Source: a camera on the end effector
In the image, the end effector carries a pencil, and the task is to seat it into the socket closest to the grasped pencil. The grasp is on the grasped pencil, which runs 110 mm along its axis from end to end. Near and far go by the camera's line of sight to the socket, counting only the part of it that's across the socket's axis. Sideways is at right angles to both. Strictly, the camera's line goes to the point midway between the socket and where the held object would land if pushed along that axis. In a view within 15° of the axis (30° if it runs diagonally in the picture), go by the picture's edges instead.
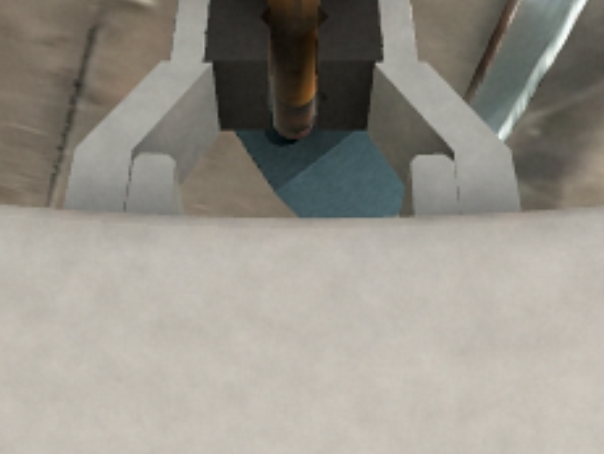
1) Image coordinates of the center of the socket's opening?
(287, 123)
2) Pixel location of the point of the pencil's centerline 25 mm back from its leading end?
(293, 73)
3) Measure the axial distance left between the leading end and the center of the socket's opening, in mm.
3
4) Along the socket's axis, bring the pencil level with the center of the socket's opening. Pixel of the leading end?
(299, 130)
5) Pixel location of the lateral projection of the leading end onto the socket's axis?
(282, 117)
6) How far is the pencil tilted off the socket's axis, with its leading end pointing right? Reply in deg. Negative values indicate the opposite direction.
-14
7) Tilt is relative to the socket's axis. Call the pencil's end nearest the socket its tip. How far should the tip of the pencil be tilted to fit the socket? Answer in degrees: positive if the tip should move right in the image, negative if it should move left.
+14°
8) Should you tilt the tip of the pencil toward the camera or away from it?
toward
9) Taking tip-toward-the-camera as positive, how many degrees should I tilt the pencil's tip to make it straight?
24 degrees
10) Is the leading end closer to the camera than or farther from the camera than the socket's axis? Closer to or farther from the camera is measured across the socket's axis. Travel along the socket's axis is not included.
Closer
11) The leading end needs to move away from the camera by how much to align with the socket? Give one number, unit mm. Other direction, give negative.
4
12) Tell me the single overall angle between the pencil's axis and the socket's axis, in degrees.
27
